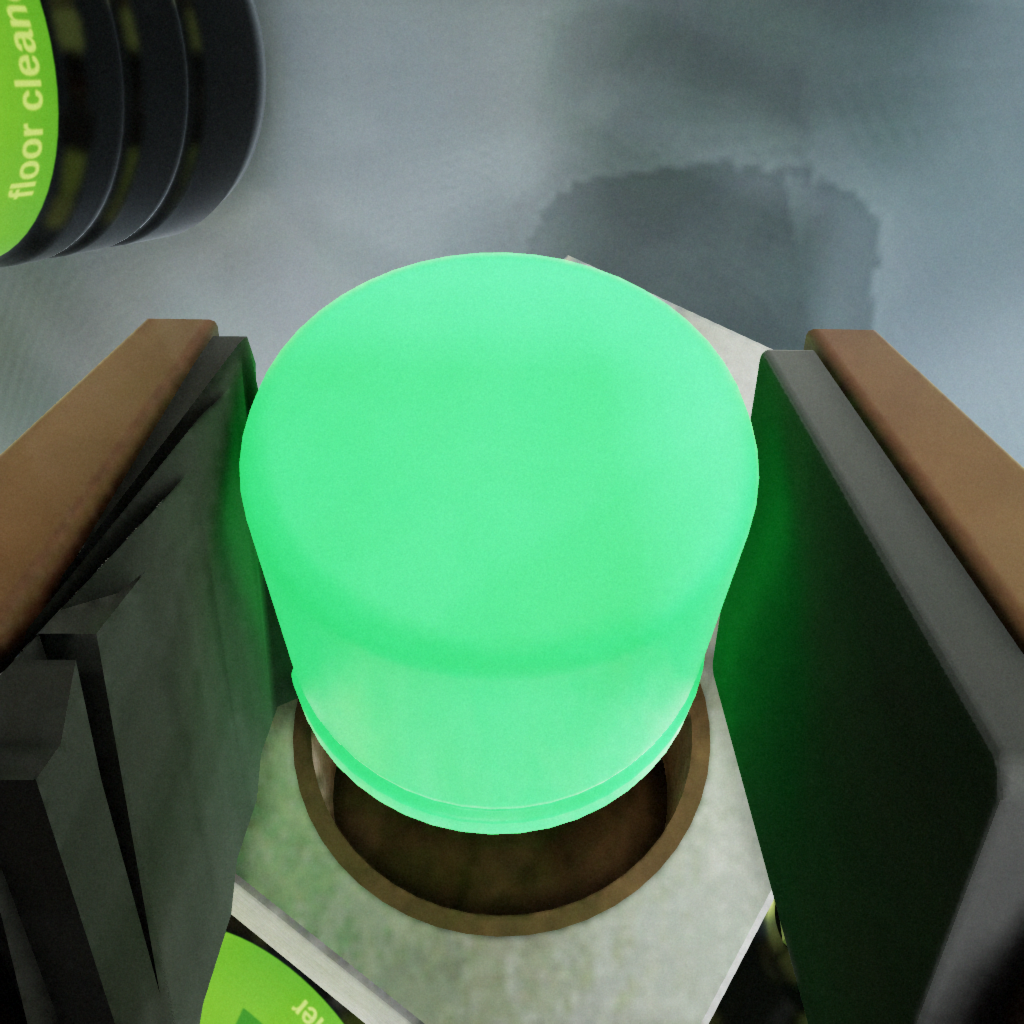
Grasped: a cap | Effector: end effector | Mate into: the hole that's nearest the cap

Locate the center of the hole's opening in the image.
(502, 718)
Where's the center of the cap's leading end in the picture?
(496, 631)
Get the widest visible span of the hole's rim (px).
381
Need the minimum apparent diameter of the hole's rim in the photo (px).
353
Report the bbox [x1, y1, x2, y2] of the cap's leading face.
[293, 466, 699, 836]
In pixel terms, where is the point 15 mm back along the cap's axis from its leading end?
(498, 524)
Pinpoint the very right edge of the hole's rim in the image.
(691, 721)
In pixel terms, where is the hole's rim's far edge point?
(504, 559)
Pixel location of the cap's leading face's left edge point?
(293, 627)
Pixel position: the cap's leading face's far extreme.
(500, 466)
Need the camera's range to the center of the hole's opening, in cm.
9.1 cm
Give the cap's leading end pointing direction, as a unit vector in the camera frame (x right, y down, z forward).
[-0.02, 0.54, 0.84]
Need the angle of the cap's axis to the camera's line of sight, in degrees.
26.2
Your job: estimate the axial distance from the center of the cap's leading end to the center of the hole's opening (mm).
15.6
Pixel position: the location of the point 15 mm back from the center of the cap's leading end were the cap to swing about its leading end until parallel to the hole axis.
(498, 513)
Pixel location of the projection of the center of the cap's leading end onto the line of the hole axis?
(504, 629)
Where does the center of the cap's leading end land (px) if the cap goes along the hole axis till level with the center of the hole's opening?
(495, 719)
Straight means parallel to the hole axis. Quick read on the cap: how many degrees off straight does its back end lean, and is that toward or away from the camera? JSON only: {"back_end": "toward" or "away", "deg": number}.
{"back_end": "toward", "deg": 3.1}
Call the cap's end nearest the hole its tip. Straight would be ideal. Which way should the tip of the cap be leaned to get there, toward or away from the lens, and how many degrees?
Toward the lens, 3.1°
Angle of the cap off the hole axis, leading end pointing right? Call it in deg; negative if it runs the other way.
-0.2
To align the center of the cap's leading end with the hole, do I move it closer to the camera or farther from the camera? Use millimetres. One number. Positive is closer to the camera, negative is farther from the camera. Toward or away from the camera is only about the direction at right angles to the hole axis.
-0.2
